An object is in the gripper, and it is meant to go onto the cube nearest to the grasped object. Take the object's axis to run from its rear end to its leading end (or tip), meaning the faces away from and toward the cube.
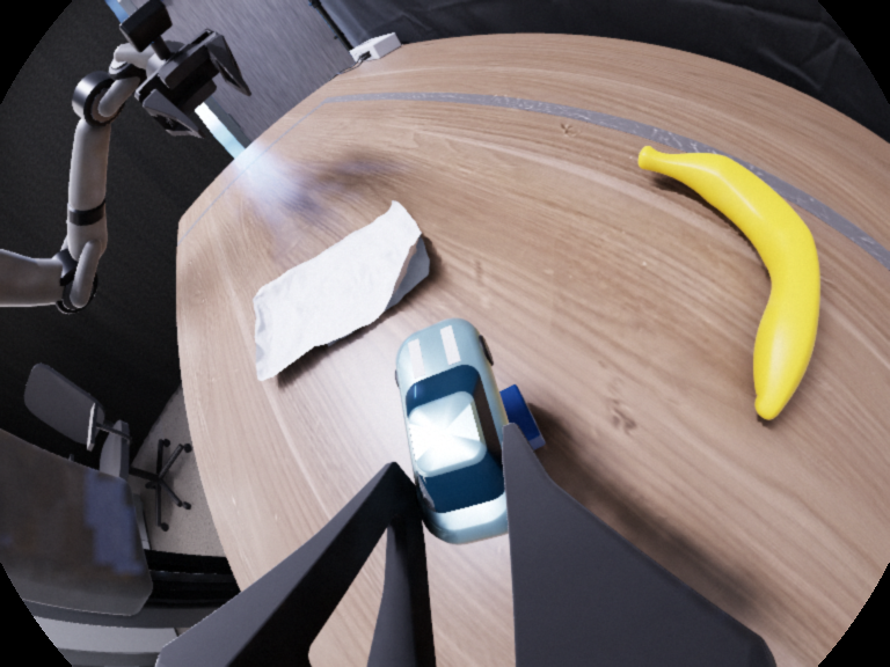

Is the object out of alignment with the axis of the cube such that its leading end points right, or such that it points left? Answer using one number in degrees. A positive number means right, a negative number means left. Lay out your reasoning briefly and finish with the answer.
Leading end at (462, 428)
20 mm back along its center line: (439, 409)
If it were straight, that would be at (439, 412)
The difference has a component of 0.1 px left
At about 3.42 px/mm, that's 0.1 / 3.42 = 0.0 mm
Its rear end leans asin(0.0 / 20) = 0° that way
Final answer: 0
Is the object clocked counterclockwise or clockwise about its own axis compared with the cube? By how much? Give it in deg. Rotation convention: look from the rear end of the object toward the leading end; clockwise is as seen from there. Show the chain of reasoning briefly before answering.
Across its leading end, its midline runs from (418, 442) to (510, 411)
Matched to the cube, that would run from (419, 448) to (508, 406)
So it's rolled about 7° clockwise
Final answer: 7° clockwise
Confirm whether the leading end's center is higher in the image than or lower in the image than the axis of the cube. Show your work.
Leading end at (462, 428), cube at (500, 421)
Gap along the axis ≈ 33.6 mm
Pushed straight on, it lands at (489, 445)
Its miss has a component of 22.7 px toward the bottom of the picture
Scale that way ≈ 2.34 px/mm
Offset = 22.7 / 2.34 = 9.7 mm
Final answer: Lower
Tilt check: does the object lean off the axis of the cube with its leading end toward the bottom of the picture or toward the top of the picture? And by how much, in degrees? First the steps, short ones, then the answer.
Leading end at (462, 428)
20 mm back along its center line: (439, 409)
If it were straight, that would be at (439, 412)
The difference has a component of 3.0 px toward the top of the picture
At about 3.5 px/mm, that's 3.0 / 3.5 = 0.9 mm
Its rear end leans asin(0.9 / 20) = 3° that way, so its leading end points toward the bottom of the picture
Final answer: 3° down
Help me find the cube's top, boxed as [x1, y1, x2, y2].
[462, 381, 541, 462]
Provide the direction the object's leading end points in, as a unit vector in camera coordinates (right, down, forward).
[0.37, 0.49, 0.79]
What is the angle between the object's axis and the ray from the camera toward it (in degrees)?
24
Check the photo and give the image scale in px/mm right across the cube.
2.4
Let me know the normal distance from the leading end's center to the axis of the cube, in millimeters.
11.0
